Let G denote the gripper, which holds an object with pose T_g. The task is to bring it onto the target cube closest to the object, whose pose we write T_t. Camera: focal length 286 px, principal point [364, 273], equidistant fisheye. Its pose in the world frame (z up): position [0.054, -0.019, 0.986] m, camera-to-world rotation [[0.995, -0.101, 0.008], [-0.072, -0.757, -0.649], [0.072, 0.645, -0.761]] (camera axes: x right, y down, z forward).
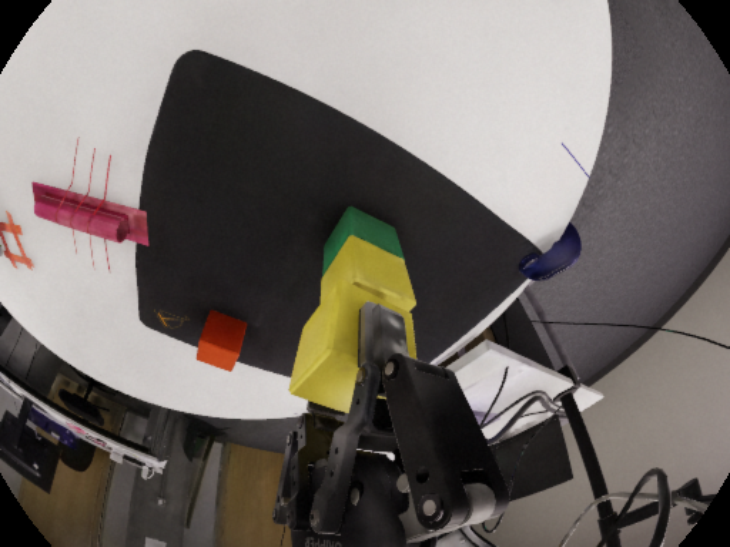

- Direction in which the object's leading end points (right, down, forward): [0.03, -0.60, 0.80]
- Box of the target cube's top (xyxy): [318, 279, 417, 344]
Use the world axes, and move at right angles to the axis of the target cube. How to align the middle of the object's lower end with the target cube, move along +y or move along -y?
-y
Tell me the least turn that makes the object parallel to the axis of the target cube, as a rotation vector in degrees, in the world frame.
[4, 6, 0]
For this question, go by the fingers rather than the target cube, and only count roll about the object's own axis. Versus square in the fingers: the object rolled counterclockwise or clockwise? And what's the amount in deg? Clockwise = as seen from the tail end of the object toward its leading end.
0°
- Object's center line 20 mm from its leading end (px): [354, 346]
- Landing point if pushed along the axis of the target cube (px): [355, 305]
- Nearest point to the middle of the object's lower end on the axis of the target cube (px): [368, 330]
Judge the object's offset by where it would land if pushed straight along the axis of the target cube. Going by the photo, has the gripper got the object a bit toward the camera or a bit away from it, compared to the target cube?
A bit toward the camera, 11.0 mm.
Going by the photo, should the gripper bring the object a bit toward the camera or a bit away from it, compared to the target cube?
A bit away from the camera, 11.0 mm.
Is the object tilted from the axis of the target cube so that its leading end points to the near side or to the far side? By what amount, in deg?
4° to the far side
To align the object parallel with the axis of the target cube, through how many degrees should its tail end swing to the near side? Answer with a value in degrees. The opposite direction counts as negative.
-4
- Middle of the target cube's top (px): [367, 316]
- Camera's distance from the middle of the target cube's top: 19.1 cm
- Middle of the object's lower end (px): [356, 320]
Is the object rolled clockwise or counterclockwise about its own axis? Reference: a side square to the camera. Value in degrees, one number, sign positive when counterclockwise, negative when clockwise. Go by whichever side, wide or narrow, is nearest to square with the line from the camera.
-28
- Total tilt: 7°
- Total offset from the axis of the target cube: 13.3 mm
